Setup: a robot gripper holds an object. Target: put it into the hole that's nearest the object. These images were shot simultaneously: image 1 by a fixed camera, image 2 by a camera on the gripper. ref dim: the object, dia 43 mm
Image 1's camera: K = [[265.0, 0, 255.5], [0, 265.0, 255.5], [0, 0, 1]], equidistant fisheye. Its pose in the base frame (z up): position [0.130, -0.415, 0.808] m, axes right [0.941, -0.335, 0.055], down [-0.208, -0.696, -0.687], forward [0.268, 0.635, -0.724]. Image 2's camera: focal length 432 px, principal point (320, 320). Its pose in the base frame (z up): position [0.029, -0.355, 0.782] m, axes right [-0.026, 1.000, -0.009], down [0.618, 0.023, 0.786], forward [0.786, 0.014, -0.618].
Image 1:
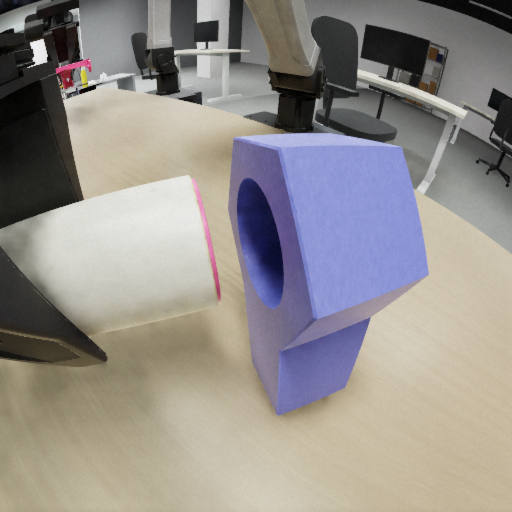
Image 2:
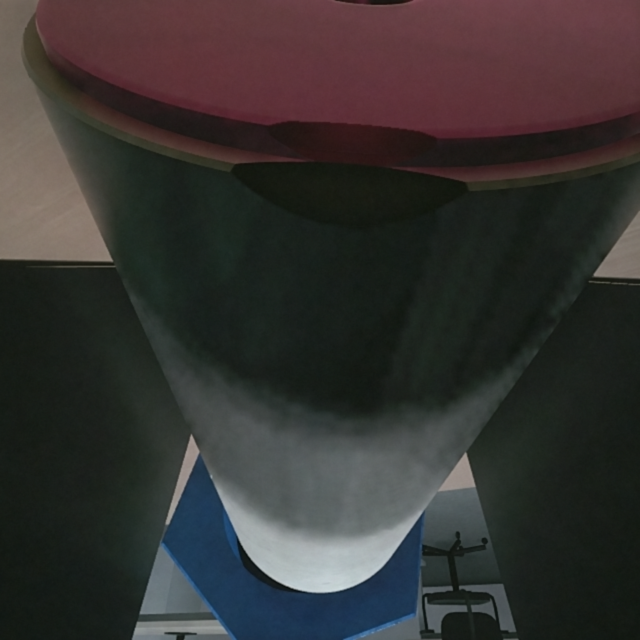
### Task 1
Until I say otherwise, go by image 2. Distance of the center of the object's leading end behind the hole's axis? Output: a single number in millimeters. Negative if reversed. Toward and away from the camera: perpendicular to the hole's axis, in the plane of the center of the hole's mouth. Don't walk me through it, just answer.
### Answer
-2.2

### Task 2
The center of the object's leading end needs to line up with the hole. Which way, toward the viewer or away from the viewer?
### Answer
away

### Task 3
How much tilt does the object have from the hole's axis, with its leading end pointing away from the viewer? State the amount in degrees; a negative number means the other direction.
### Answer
-1.5

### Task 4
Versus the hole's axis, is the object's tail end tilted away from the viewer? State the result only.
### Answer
yes

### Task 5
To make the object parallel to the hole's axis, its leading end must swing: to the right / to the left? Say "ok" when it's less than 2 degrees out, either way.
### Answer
ok

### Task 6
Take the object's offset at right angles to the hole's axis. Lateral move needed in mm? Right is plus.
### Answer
-4.3 mm

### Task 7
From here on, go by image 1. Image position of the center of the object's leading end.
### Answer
(205, 240)

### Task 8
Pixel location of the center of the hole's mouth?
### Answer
(255, 244)

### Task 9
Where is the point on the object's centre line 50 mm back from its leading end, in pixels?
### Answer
(64, 274)

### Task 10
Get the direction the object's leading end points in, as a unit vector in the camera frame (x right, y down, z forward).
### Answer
[0.94, -0.22, 0.25]

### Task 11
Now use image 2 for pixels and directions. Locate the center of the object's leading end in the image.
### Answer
(319, 491)

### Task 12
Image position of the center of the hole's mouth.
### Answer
(303, 500)

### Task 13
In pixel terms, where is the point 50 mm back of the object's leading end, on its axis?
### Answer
(329, 384)

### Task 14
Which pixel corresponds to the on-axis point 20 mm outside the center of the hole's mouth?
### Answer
(302, 476)

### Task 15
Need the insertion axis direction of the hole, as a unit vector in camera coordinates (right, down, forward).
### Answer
[-0.03, 0.62, 0.79]

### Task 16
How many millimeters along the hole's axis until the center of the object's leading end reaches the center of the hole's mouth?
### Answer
15.9 mm

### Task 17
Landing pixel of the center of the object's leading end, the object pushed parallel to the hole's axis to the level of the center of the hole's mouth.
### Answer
(318, 508)

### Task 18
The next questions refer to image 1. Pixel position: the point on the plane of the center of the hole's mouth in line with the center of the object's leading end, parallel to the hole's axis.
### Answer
(252, 230)
